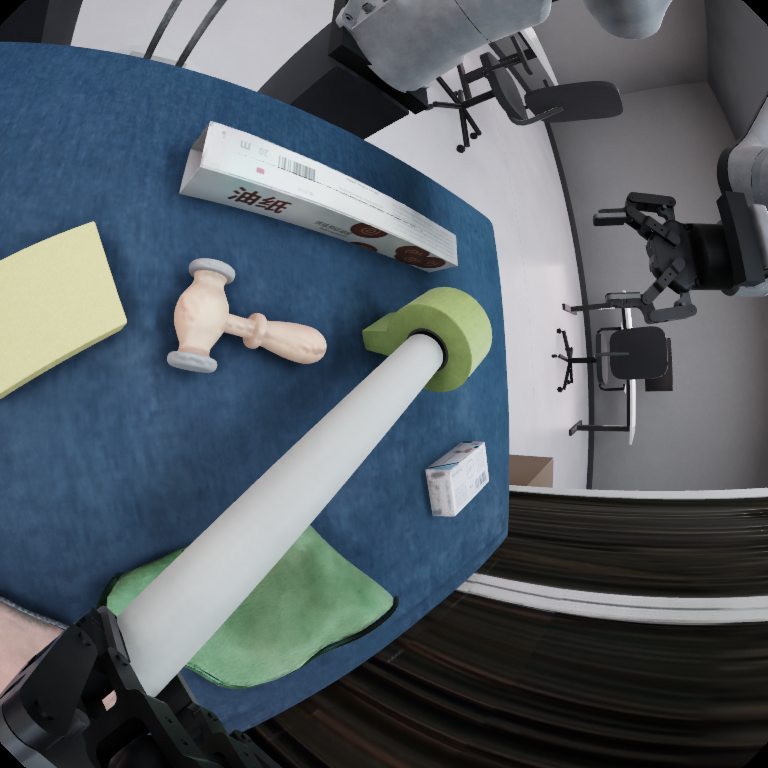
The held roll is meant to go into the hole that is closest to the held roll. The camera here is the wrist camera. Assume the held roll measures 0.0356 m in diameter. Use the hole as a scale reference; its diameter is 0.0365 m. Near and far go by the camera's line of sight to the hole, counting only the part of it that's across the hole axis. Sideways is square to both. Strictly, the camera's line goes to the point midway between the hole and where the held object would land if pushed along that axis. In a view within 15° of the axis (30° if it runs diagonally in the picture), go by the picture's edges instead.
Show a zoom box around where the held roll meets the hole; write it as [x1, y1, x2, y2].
[320, 280, 520, 480]
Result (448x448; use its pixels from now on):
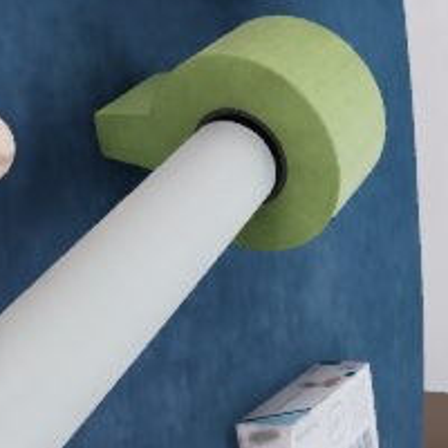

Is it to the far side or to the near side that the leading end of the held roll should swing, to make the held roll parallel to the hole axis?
Near side

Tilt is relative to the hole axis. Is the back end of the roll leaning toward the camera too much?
Yes

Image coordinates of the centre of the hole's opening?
[239, 158]

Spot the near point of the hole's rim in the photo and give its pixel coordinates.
[267, 132]

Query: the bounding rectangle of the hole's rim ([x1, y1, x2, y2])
[198, 113, 282, 200]

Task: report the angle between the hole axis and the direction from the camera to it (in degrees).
41 degrees

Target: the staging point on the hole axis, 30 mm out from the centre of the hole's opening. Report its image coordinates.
[197, 195]

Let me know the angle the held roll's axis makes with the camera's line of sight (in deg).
36 degrees

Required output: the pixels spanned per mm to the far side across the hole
2.0

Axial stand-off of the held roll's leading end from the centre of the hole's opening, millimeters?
4.6 mm

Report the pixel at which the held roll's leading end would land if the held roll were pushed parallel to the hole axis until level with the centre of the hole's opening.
[237, 159]

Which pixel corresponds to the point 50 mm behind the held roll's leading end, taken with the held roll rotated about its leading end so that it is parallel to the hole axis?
[156, 231]
